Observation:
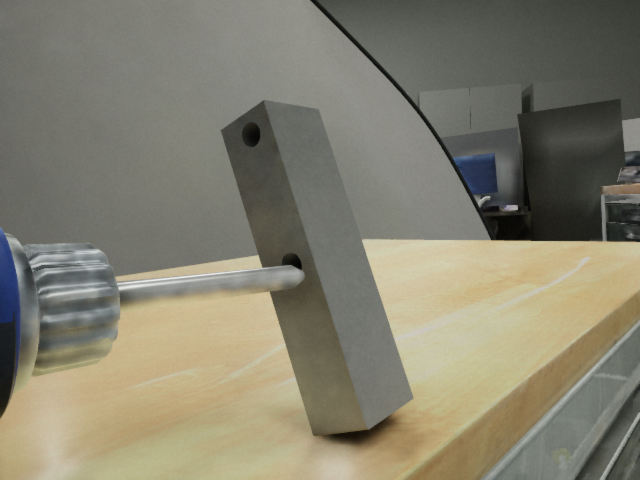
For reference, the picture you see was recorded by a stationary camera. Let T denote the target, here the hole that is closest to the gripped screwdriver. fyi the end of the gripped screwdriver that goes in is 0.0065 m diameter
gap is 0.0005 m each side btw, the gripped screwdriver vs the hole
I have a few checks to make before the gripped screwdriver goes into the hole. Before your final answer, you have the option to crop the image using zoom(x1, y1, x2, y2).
zoom(200, 170, 390, 360)
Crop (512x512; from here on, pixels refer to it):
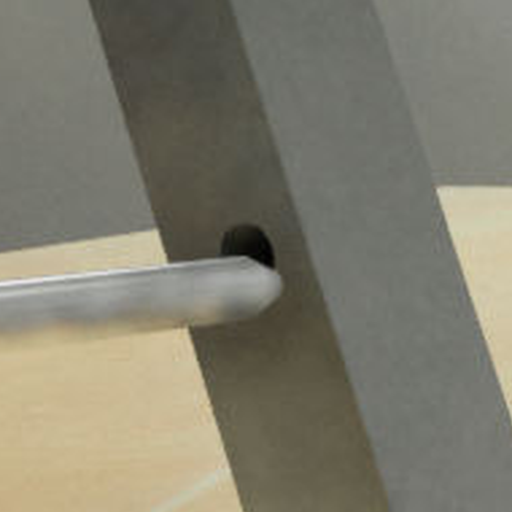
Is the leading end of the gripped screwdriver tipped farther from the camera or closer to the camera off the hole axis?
closer
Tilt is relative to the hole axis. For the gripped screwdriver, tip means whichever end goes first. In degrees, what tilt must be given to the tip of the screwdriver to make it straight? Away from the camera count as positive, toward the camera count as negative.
+5°
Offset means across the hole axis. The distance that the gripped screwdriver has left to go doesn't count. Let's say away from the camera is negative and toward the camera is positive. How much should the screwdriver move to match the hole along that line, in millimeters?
-5 mm
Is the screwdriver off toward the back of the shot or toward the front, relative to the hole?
Toward the front
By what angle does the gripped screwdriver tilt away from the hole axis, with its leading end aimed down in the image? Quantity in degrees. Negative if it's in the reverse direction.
4
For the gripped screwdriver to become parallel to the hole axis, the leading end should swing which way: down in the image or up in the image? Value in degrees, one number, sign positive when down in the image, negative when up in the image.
-4
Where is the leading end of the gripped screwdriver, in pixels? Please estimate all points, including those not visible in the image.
[271, 284]
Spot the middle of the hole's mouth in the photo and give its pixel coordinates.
[246, 257]
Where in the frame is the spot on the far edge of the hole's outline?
[221, 263]
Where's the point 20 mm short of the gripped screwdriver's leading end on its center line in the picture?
[118, 302]
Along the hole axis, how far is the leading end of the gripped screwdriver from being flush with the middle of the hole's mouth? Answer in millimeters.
3 mm
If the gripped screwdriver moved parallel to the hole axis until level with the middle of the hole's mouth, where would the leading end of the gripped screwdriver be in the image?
[291, 280]
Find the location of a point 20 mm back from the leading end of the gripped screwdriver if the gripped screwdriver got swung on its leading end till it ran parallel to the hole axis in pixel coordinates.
[133, 315]
